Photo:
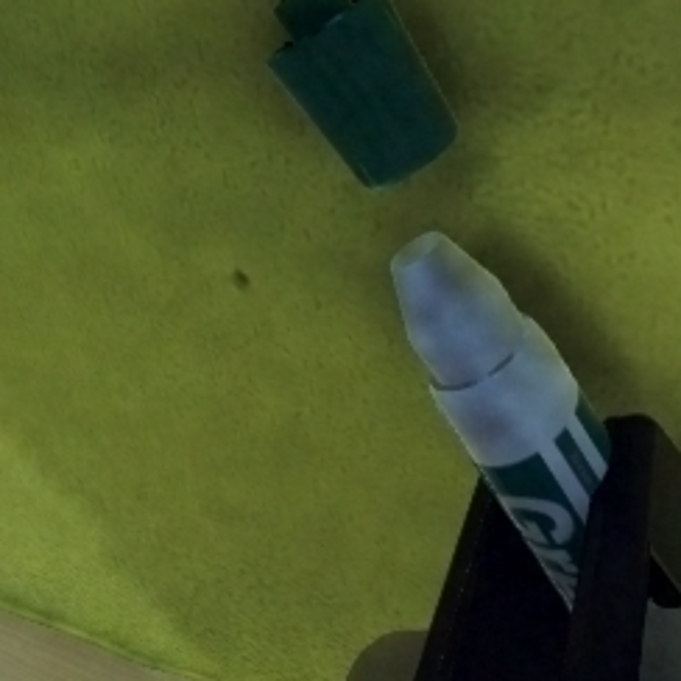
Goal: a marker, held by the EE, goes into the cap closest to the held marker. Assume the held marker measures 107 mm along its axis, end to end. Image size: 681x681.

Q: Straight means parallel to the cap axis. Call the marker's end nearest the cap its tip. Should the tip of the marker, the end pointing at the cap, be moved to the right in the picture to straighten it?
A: No
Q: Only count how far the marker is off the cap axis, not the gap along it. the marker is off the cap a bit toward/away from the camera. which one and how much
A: toward, 8.3 mm
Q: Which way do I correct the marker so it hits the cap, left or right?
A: right
